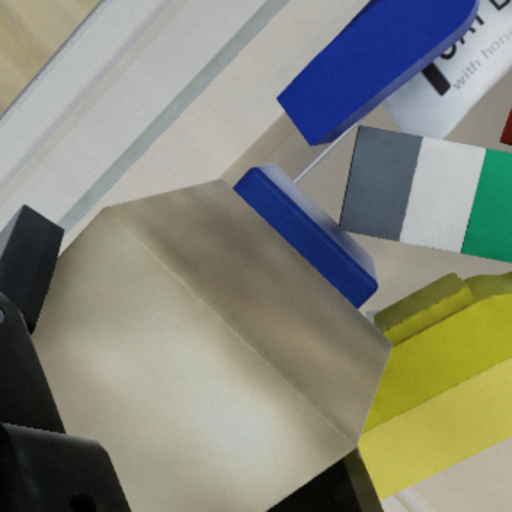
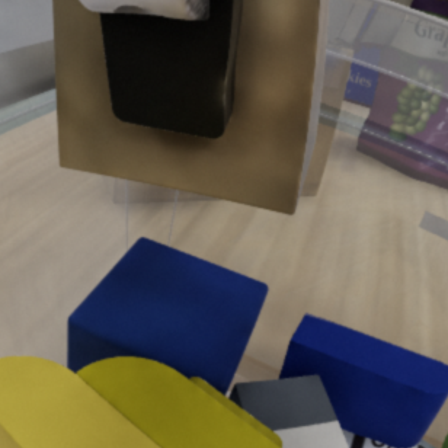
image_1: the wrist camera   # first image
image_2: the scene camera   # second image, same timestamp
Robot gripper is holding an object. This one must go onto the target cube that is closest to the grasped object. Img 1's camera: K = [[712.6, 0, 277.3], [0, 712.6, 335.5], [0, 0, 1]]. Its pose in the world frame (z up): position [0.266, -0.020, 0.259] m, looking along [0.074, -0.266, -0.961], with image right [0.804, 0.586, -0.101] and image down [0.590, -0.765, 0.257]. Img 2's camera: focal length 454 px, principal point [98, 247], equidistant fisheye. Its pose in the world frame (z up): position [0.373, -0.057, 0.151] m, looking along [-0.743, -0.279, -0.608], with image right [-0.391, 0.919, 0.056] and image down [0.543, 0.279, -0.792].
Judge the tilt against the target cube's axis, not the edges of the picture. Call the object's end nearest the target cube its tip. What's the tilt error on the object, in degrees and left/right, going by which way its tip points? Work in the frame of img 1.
9° right

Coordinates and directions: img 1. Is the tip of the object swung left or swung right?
It's swung right.

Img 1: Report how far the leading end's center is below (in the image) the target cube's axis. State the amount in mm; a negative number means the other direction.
1.3

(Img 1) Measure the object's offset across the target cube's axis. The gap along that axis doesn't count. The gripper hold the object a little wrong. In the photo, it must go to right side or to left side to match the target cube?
Right side

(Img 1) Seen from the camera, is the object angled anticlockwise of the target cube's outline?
No
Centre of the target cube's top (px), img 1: [258, 289]
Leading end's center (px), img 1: [222, 336]
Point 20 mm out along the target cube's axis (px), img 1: [248, 304]
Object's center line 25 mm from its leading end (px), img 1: [181, 378]
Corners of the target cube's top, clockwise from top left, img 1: [253, 164], [381, 287], [263, 403], [140, 290]
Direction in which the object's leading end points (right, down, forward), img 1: [0.25, -0.32, 0.91]
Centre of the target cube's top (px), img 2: [177, 299]
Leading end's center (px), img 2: [200, 152]
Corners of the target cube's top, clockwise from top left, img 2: [140, 233], [270, 282], [227, 390], [65, 317]
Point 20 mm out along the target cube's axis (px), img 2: [189, 248]
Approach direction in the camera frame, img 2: [-0.06, 0.79, 0.61]
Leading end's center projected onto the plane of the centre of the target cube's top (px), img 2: [171, 295]
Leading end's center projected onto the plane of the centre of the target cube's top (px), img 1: [251, 293]
